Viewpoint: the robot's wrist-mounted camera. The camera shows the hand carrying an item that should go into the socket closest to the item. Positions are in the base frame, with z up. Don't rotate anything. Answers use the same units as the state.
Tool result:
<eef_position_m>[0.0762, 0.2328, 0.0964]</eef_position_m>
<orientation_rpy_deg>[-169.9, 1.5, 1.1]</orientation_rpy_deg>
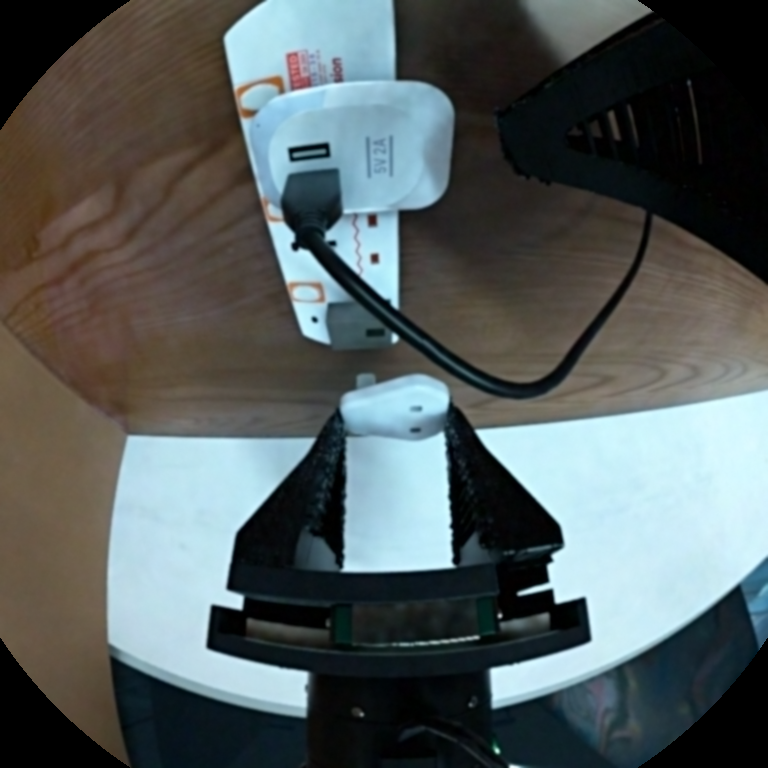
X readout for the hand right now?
0.0762
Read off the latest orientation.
[-169.9, 1.5, 1.1]
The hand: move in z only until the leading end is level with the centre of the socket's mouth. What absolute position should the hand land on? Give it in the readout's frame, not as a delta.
[0.0762, 0.2328, 0.0626]
